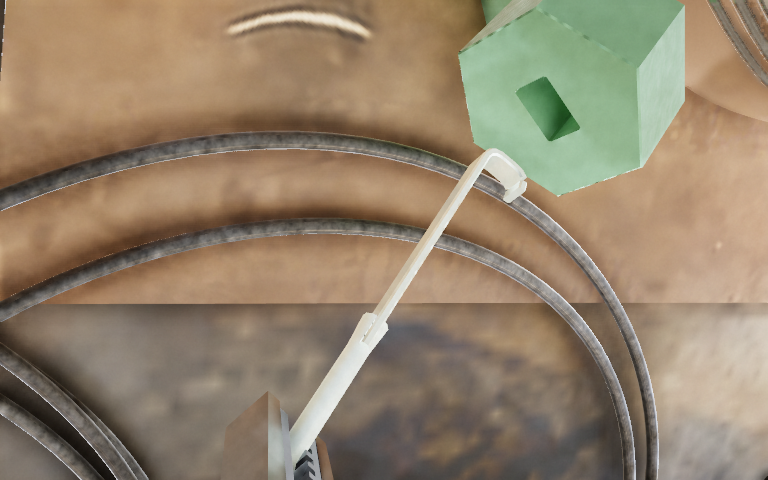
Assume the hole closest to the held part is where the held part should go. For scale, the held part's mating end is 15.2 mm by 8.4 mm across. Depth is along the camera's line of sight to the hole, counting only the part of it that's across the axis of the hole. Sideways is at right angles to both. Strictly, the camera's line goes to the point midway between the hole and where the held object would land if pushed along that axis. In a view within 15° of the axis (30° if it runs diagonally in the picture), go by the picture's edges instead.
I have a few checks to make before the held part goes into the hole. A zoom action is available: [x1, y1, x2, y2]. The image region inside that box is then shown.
[350, 0, 640, 290]
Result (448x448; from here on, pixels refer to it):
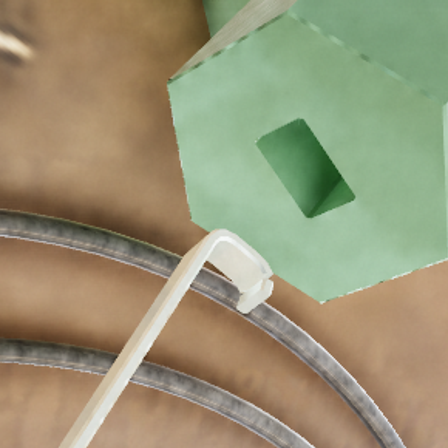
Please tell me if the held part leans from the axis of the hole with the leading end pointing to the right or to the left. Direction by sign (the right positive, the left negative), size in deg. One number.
-5.6
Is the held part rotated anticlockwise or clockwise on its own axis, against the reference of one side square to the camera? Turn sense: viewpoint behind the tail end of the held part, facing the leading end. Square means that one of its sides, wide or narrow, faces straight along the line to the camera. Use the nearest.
clockwise
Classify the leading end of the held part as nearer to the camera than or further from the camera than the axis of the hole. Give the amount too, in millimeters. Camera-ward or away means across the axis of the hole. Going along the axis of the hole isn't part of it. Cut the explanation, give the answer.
nearer, 2 mm
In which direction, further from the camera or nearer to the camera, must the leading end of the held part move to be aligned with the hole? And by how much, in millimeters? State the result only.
further, 2 mm
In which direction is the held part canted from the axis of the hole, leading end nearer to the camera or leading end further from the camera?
nearer
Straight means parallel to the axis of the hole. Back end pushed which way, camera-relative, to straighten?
Toward the camera.
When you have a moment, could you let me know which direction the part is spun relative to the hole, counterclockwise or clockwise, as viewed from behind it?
Counterclockwise
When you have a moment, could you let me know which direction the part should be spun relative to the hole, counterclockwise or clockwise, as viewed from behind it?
Clockwise
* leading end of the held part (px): x=238, y=255
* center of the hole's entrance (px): x=304, y=169
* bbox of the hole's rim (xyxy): [253, 116, 357, 219]
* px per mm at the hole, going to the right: 5.2
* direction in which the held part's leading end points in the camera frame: [0.48, -0.69, 0.55]
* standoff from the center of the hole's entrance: 32 mm
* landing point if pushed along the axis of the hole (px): x=312, y=164
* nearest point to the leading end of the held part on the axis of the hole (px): x=230, y=260
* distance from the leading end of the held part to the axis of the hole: 2 mm
